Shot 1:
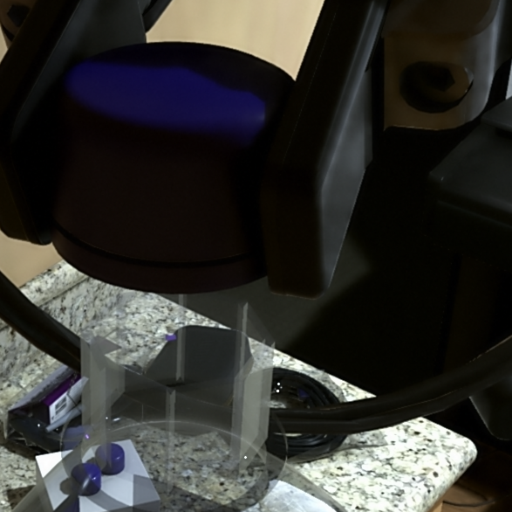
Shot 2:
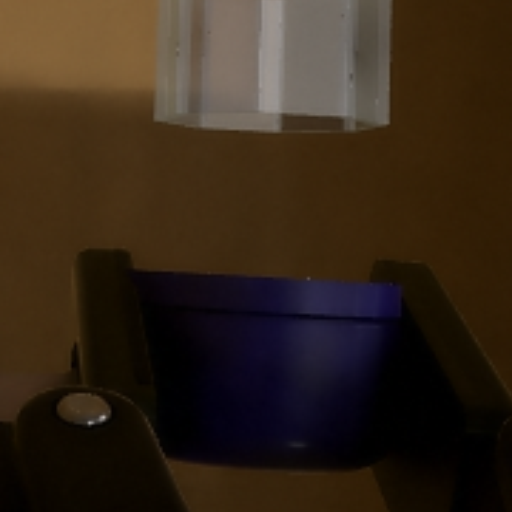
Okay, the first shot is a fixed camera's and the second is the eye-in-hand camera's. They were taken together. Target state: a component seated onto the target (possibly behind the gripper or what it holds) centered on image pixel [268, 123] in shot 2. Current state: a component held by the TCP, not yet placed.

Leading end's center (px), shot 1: (174, 229)
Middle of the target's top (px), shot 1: (177, 335)
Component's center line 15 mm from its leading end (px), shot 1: (176, 117)
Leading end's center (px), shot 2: (260, 276)
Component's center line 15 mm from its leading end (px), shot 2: (254, 411)
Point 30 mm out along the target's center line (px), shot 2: (260, 392)
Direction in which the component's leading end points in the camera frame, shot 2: [0.06, -0.99, 0.09]
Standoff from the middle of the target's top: 17 mm
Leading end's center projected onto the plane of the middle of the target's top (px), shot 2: (264, 124)
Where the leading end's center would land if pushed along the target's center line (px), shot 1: (171, 343)
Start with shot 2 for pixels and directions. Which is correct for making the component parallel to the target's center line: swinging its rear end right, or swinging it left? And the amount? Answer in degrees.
1° right
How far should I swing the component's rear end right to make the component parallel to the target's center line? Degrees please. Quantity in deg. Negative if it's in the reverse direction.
+1
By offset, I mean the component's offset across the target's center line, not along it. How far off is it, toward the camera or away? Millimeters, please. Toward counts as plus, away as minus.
-2 mm
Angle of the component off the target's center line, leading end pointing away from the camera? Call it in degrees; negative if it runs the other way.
+1
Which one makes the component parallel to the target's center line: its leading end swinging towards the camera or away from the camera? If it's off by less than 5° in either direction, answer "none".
none
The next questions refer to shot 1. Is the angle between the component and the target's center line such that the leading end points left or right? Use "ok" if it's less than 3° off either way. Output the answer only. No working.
ok
